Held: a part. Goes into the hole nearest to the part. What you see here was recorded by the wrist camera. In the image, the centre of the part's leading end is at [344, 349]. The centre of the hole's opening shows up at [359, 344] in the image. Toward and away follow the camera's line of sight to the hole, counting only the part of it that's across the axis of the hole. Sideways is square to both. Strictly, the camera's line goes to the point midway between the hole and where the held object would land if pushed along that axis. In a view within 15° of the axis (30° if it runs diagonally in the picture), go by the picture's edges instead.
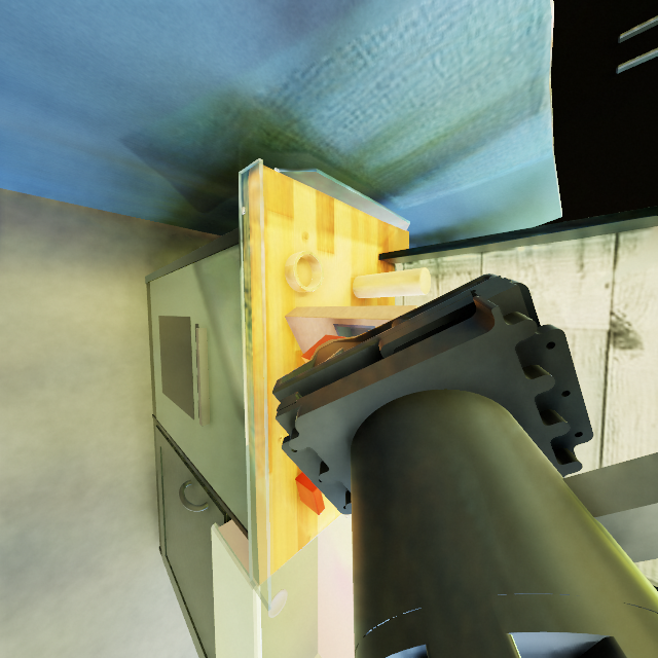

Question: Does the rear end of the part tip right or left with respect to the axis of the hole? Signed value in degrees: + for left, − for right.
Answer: +4
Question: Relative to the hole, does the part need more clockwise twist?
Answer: Yes.
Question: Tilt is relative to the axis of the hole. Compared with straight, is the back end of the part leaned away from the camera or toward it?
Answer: Away from the camera
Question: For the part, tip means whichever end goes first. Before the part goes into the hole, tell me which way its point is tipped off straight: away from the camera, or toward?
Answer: Toward
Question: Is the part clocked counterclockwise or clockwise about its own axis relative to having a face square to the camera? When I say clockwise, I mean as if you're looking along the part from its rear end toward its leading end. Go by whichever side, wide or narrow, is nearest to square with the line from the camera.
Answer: Clockwise
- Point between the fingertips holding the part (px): [334, 358]
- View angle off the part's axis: 70°
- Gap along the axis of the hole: 0.0115 m
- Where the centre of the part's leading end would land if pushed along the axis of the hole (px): [352, 341]
